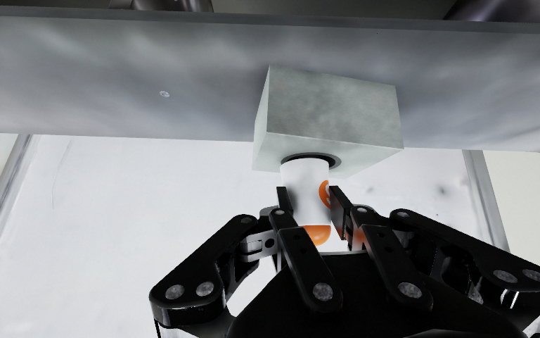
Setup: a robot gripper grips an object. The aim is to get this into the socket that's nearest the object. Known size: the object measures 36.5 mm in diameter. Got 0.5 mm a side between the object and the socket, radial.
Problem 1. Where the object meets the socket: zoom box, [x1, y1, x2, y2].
[250, 110, 400, 260]
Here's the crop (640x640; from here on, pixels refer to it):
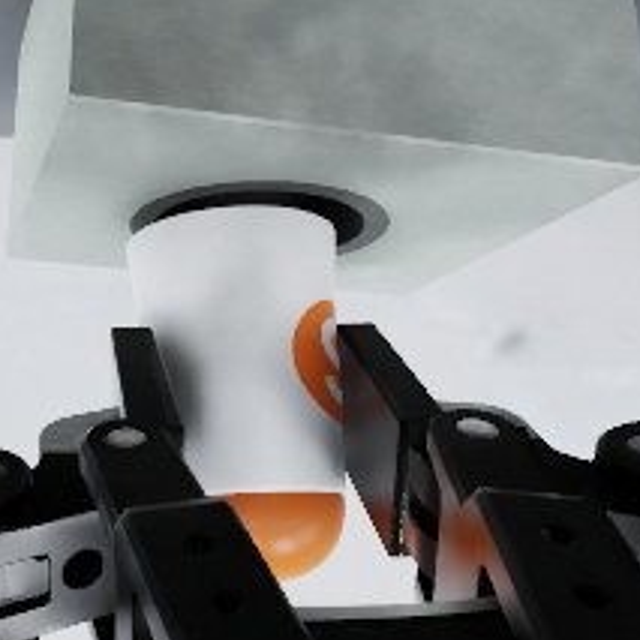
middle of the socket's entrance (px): (257, 228)
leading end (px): (229, 243)
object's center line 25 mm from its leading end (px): (241, 382)
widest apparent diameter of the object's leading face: 209 px
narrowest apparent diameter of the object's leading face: 67 px
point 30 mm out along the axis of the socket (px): (259, 393)
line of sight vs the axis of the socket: 71°
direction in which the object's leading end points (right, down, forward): [-0.03, -0.95, 0.32]
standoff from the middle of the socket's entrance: 4 mm
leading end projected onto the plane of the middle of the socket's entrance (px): (228, 223)
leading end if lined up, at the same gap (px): (257, 248)

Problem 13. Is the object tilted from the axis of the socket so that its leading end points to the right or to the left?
left

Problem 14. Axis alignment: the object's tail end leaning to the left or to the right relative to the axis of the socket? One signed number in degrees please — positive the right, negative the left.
4

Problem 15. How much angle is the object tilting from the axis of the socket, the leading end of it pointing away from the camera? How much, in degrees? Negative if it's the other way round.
1

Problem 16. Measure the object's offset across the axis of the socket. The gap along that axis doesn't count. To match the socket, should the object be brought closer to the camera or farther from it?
Farther
